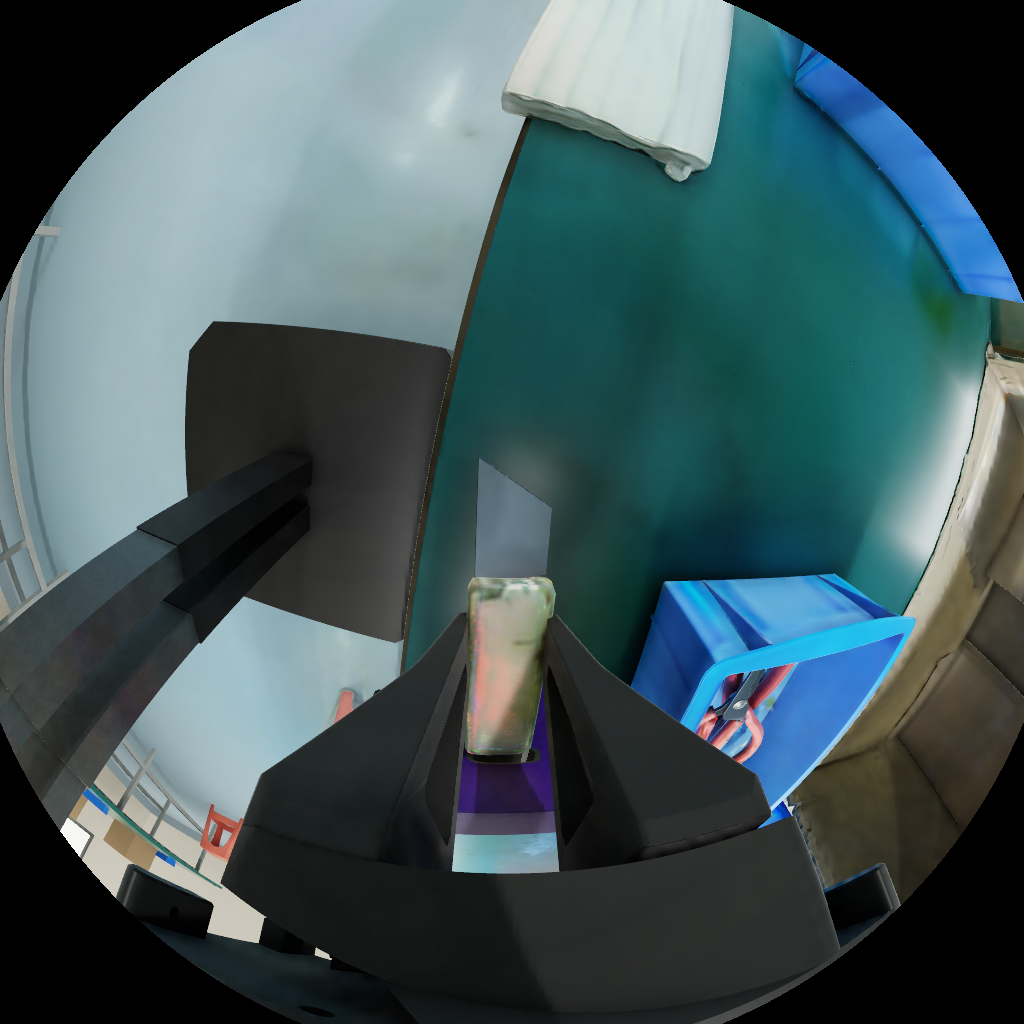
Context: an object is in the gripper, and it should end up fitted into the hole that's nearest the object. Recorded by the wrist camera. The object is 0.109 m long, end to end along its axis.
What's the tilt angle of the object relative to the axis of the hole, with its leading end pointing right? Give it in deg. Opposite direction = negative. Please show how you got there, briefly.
Leading end at (497, 750)
50 mm back along its center line: (505, 657)
If it were straight, that would be at (509, 660)
The difference has a component of 5.0 px left
At about 3.38 px/mm, that's 5.0 / 3.38 = 1.5 mm
Its tail end leans asin(1.5 / 50) = 2° that way, so its leading end points right
Answer: 2
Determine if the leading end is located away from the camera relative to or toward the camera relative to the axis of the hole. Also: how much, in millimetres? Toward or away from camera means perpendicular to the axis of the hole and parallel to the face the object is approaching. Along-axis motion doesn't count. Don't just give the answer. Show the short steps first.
Leading end at (497, 750), hole at (503, 755)
Gap along the axis ≈ 6.1 mm
Pushed straight in, it lands at (496, 758)
Its miss has a component of 3.6 px toward the camera
Scale that way ≈ 2.03 px/mm
Offset = 3.6 / 2.03 = 1.8 mm
Answer: toward, 1.8 mm
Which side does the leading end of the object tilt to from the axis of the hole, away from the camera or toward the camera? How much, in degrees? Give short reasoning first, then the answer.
Leading end at (497, 750)
50 mm back along its center line: (505, 657)
If it were straight, that would be at (509, 660)
The difference has a component of 2.4 px away from the camera
At about 2.28 px/mm, that's 2.4 / 2.28 = 1.1 mm
Its tail end leans asin(1.1 / 50) = 1° that way, so its leading end points toward the camera
Answer: toward, 1°
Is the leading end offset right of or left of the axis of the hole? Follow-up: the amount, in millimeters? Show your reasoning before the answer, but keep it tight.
Leading end at (497, 750), hole at (503, 755)
Gap along the axis ≈ 6.1 mm
Pushed straight in, it lands at (496, 758)
Its miss has a component of 7.0 px left
Scale that way ≈ 2.56 px/mm
Offset = 7.0 / 2.56 = 2.7 mm
Answer: left, 2.7 mm
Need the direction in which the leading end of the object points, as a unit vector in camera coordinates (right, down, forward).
[-0.07, 0.94, 0.34]
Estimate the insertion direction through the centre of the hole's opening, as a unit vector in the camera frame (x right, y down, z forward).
[-0.10, 0.93, 0.37]
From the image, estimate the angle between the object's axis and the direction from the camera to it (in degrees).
34°
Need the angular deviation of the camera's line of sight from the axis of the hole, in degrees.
32°
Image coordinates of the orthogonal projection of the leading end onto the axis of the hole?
(505, 747)
